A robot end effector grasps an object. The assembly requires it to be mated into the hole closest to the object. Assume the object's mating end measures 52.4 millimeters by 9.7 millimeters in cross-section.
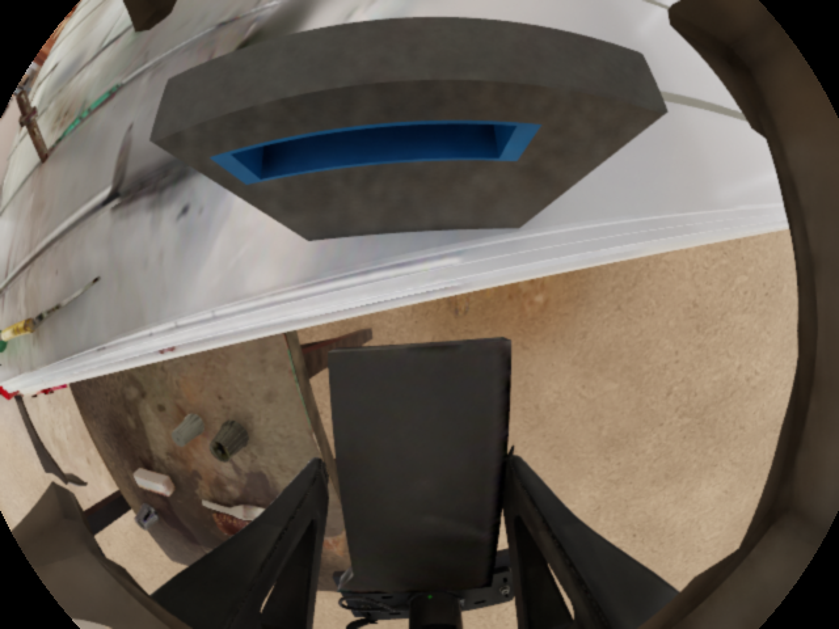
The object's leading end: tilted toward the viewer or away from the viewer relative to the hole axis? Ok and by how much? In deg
1° toward
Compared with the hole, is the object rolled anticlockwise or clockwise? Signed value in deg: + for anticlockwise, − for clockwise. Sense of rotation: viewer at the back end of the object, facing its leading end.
0
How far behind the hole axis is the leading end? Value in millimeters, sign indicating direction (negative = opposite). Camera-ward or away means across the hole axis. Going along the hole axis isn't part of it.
31.2
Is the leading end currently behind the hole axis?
yes
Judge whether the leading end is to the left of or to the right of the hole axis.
right
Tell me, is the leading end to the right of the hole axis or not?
yes
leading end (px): (419, 345)
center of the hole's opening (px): (371, 147)
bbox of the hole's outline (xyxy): [230, 125, 517, 179]
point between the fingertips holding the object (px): (415, 471)
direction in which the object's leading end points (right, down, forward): [-0.07, -1.00, -0.03]
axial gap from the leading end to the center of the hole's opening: 44.4 mm
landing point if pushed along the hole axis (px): (410, 195)
